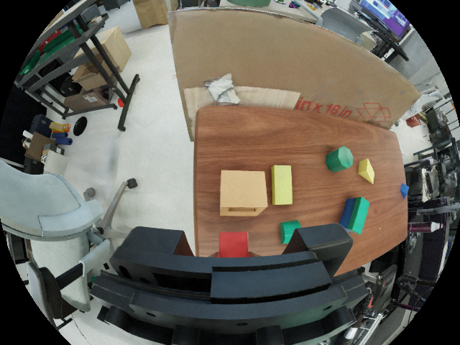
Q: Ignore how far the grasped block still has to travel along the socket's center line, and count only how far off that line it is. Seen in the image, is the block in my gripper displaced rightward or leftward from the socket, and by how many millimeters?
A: Leftward, 10 mm
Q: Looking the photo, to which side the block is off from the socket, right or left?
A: Left
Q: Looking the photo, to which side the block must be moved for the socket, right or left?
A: Right
